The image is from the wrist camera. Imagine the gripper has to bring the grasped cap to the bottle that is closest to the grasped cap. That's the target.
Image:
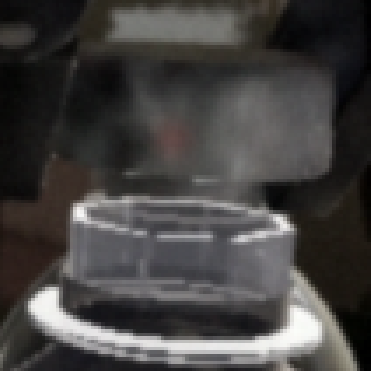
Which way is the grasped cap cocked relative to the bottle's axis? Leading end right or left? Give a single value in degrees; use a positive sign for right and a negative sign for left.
-0.9

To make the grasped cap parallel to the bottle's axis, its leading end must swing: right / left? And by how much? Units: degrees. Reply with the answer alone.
right, 0.9°

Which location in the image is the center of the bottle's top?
[180, 216]

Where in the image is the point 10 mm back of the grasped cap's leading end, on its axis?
[193, 64]

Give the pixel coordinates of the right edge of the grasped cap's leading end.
[328, 169]

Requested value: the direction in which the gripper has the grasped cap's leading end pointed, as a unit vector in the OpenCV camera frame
[-0.04, 0.97, 0.25]

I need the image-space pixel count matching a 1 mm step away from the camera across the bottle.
1.6

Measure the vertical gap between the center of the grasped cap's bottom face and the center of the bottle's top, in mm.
6 mm

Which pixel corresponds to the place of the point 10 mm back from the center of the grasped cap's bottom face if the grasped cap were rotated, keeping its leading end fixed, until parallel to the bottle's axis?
[191, 64]

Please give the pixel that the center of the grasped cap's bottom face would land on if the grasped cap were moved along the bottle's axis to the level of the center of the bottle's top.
[179, 216]
